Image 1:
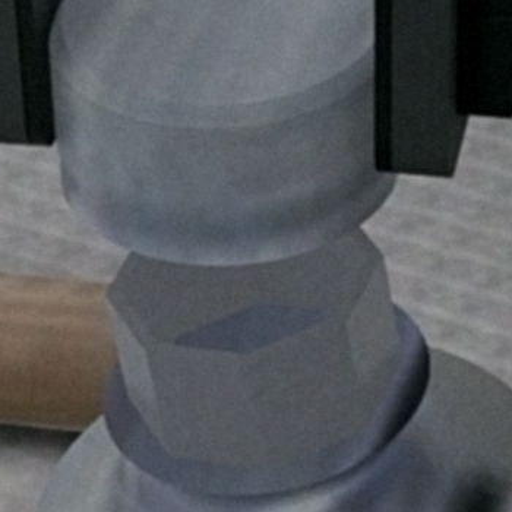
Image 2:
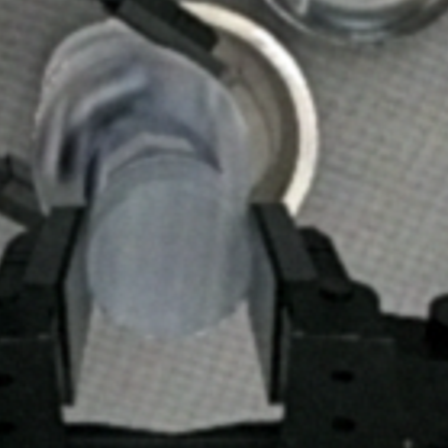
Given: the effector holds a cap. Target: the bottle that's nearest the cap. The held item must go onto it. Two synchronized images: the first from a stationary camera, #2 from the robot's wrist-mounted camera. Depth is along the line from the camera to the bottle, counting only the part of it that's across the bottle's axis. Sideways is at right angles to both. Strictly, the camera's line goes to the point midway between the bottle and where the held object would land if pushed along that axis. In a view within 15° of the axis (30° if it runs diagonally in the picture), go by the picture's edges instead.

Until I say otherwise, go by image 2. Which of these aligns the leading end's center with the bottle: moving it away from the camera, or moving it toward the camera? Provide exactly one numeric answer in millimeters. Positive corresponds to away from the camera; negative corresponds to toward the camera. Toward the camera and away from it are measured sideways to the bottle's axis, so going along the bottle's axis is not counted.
-2.4

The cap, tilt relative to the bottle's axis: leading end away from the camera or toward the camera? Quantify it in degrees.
1 deg toward

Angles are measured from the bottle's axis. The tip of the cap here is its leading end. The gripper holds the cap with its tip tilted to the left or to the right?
The tip is tilted to the right.

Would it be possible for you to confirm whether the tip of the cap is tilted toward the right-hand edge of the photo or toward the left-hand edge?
It is tilted toward the right-hand edge.
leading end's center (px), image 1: [229, 163]
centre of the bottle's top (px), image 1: [243, 274]
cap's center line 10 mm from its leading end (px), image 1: [225, 73]
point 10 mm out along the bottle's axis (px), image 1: [226, 190]
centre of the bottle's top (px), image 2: [161, 204]
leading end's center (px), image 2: [168, 232]
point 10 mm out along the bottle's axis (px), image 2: [167, 218]
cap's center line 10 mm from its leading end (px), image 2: [168, 252]
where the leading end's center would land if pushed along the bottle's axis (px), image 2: [161, 216]
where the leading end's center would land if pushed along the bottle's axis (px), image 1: [248, 256]
